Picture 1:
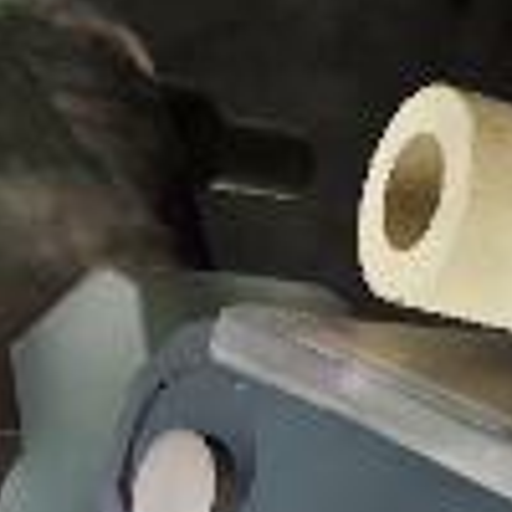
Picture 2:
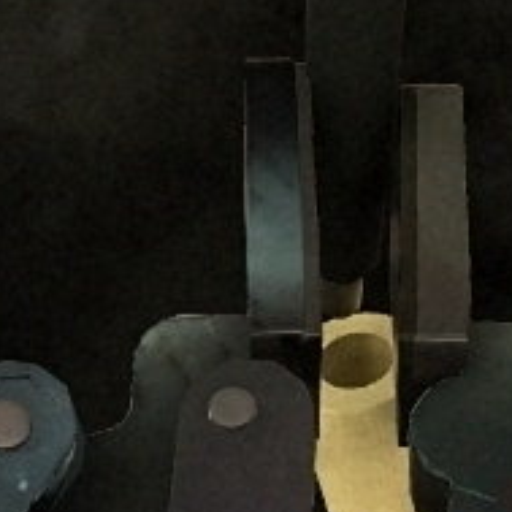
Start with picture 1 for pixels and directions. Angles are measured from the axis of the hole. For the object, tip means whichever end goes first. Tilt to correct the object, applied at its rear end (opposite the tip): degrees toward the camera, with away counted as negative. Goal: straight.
-22.1°
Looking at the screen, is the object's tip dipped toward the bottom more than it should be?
No
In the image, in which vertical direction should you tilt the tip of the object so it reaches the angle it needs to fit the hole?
Down
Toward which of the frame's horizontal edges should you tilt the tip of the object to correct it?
Toward the bottom edge
